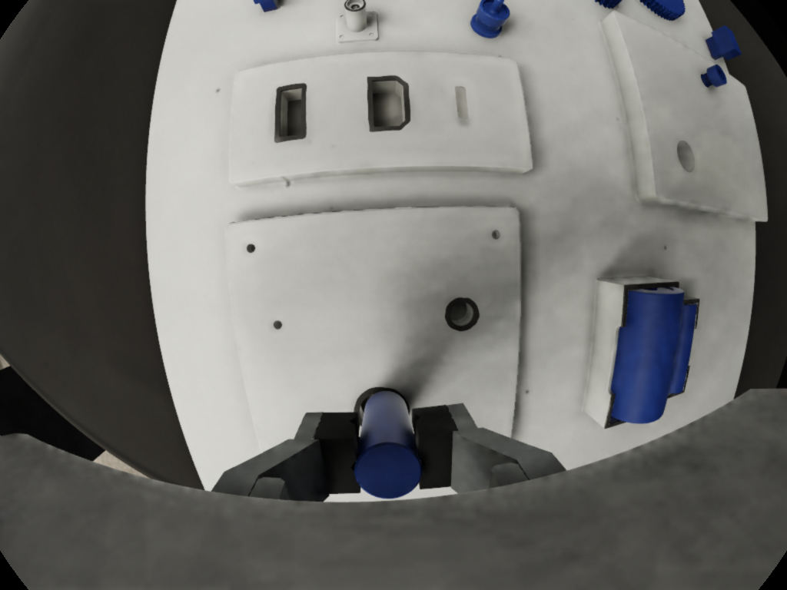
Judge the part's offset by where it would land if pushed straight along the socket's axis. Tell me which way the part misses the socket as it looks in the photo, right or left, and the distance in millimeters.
Right, 1.5 millimeters

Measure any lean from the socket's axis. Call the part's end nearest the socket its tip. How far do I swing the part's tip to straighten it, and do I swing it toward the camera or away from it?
11°, toward the camera

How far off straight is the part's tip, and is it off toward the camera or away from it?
11°, away from the camera

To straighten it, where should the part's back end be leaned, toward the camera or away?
It should be leaned away from the camera.

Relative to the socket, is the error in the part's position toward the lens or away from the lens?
Toward the lens
